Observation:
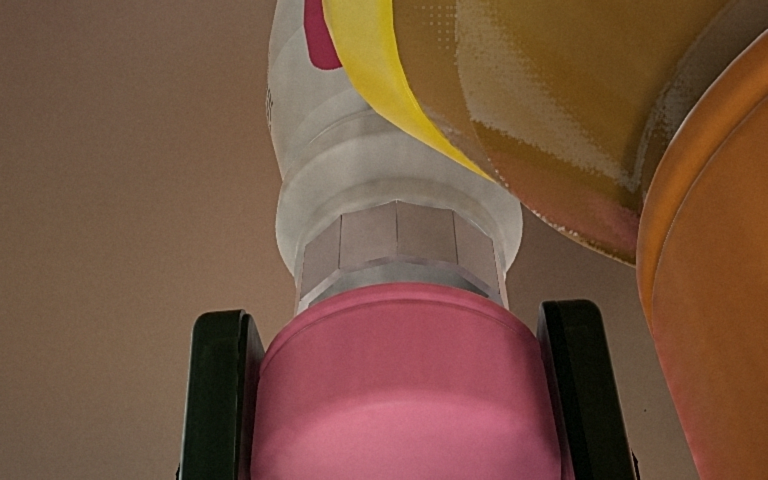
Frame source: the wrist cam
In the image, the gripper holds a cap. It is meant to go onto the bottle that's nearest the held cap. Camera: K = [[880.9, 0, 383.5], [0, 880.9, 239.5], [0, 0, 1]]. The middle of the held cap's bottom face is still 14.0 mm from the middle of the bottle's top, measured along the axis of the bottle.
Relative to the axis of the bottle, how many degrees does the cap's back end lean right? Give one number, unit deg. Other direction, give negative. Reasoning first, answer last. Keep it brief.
Leading end at [403, 382]
10 mm back along its center line: [405, 442]
If it were straight, that would be at [404, 443]
The difference has a component of 0.8 px right
At about 7.75 px/mm, that's 0.8 / 7.75 = 0.1 mm
Its back end leans asin(0.1 / 10) = 1° that way, so its leading end points left
Final answer: 1
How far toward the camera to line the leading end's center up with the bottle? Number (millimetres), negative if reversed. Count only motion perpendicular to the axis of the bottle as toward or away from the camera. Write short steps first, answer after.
Leading end at [403, 382], bottle at [401, 336]
Gap along the axis ≈ 14.0 mm
Pushed straight on, it lands at [401, 309]
Its miss has a component of 26.3 px toward the camera
Scale that way ≈ 4.56 px/mm
Offset = 26.3 / 4.56 = 5.8 mm
Final answer: -5.8
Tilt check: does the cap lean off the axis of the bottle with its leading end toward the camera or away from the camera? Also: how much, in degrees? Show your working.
If it were straight, the cap would be seen about 50° from end-on
It's seen about 49° from end-on
Its back end leans 50 - 49 = 1° toward the camera, so its leading end points away from the camera
Final answer: 1° away
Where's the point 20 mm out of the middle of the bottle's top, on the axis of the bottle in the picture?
[404, 444]
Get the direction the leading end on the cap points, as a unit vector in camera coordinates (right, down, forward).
[-0.01, -0.64, 0.76]
